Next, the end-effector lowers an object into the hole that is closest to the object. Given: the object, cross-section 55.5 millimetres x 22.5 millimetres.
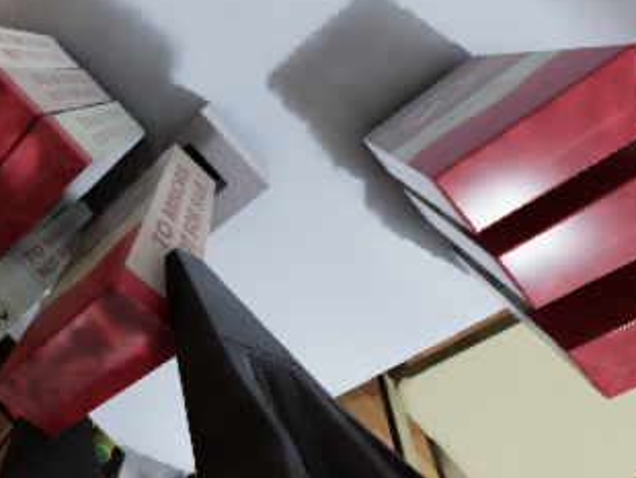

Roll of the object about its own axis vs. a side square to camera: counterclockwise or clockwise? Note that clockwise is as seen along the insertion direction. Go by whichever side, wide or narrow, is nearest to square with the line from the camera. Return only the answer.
clockwise
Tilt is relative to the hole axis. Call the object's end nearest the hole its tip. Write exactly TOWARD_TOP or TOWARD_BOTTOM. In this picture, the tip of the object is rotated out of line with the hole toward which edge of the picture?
TOWARD_TOP
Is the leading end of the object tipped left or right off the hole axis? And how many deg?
1.5 degrees left
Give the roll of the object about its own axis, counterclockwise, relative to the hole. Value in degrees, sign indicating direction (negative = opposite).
1.4
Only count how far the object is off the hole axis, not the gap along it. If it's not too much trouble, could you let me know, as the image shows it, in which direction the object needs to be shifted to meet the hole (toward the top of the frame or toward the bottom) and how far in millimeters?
Toward the bottom of the frame, 2.3 mm
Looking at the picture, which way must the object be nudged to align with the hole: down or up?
Down
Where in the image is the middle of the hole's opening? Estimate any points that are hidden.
(159, 207)
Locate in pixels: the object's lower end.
(148, 205)
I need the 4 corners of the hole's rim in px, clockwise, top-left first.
(97, 227), (189, 141), (228, 184), (133, 265)
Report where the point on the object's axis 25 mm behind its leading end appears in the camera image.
(135, 237)
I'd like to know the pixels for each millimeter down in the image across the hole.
2.2
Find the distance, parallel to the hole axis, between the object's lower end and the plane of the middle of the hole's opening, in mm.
Hard to tell at this size: about 0 to 10 mm. A closer look would settle it.
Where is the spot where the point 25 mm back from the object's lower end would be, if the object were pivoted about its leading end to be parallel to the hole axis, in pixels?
(133, 225)
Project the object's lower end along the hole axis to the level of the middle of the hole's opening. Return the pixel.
(152, 201)
